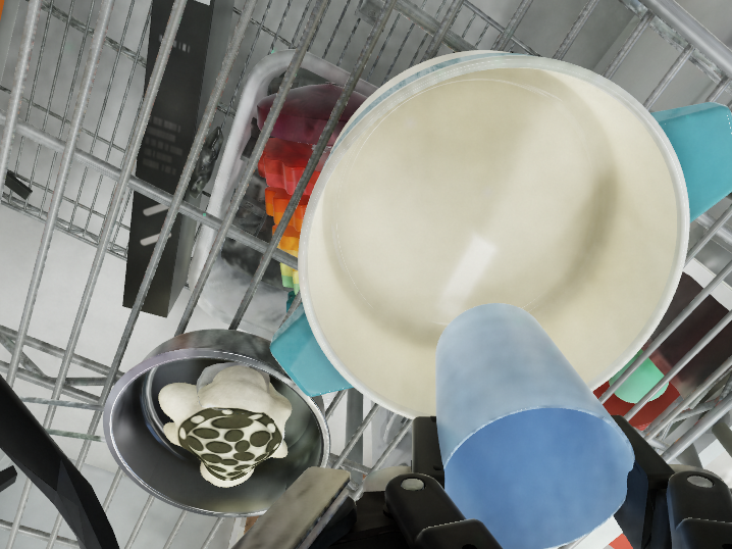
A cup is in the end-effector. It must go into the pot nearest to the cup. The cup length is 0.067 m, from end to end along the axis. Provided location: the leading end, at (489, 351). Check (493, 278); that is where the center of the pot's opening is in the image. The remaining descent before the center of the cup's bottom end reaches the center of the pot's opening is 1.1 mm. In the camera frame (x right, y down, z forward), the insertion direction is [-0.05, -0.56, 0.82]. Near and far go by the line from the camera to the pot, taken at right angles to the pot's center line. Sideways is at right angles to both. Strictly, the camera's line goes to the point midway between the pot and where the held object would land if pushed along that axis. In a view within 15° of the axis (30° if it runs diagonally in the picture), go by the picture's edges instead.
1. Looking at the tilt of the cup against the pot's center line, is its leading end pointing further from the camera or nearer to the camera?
further

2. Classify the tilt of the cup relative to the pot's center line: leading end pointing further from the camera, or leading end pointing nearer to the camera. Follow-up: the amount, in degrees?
further, 2°

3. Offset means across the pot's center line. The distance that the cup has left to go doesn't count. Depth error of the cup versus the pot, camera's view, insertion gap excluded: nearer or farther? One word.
farther
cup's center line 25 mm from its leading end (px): (503, 391)
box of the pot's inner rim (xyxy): [305, 67, 681, 423]
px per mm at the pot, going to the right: 3.2
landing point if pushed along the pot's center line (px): (489, 349)
